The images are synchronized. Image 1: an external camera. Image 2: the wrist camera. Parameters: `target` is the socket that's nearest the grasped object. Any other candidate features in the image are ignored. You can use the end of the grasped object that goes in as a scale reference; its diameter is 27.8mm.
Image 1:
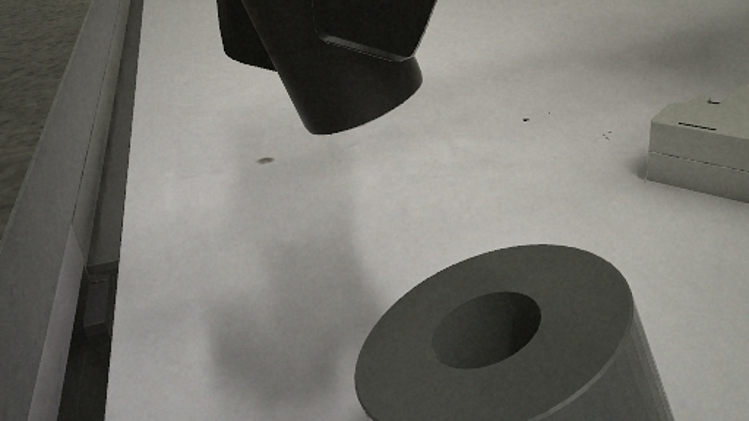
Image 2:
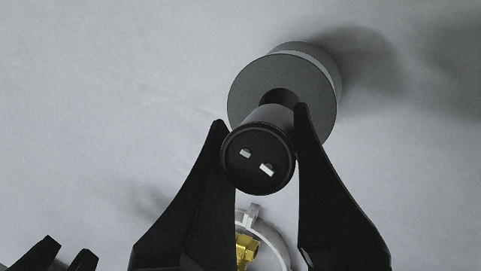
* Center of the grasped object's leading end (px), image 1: (365, 105)
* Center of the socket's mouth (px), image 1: (484, 328)
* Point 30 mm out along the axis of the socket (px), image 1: (440, 229)
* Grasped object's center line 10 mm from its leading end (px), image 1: (346, 64)
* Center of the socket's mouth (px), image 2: (279, 109)
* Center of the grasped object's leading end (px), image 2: (273, 131)
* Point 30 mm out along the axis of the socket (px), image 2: (273, 120)
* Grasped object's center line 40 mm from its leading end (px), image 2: (258, 157)
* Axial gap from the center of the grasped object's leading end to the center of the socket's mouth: 63 mm
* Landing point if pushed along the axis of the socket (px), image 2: (286, 106)
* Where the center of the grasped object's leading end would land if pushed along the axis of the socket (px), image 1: (468, 327)
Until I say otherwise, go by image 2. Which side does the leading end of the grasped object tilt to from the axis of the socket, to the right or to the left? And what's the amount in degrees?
0°
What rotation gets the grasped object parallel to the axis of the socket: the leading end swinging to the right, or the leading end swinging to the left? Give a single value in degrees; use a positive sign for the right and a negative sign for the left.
0
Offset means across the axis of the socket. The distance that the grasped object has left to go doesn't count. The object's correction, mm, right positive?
-4 mm
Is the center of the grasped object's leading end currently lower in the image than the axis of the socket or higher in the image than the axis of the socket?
Higher
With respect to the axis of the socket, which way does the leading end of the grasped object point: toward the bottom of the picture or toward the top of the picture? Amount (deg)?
0°
